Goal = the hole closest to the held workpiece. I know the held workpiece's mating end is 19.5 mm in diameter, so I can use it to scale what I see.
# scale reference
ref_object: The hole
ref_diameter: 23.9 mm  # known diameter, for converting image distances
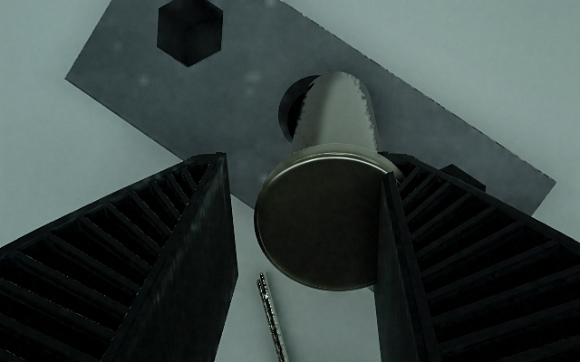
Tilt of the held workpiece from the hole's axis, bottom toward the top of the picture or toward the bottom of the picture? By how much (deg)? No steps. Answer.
Up, 24°

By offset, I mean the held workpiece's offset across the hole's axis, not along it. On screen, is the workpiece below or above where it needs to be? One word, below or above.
above
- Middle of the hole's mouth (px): (316, 114)
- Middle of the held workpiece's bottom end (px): (336, 105)
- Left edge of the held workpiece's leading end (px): (301, 106)
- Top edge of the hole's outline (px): (317, 75)
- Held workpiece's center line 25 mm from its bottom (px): (335, 137)
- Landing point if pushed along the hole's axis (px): (336, 108)
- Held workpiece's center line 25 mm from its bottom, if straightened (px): (336, 93)
